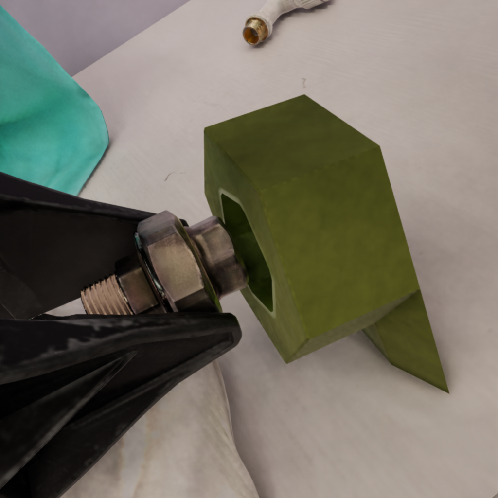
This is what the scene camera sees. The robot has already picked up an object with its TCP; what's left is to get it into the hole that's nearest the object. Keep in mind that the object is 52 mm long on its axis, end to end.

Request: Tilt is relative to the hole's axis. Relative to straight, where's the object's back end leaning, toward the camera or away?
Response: It's leaning away from the camera.
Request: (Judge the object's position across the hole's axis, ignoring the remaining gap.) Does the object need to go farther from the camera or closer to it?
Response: Farther from the camera, by 2.9 mm.
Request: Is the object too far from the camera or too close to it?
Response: Too close to the camera, by 2.9 mm.
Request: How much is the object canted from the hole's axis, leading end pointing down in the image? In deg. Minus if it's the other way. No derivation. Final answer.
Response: -3.7
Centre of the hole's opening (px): (246, 252)
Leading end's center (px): (233, 248)
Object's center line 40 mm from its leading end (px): (125, 299)
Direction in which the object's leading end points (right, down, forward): [0.89, -0.43, 0.13]
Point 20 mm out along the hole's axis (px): (193, 273)
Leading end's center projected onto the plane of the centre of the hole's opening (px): (245, 244)
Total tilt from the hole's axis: 6.2°
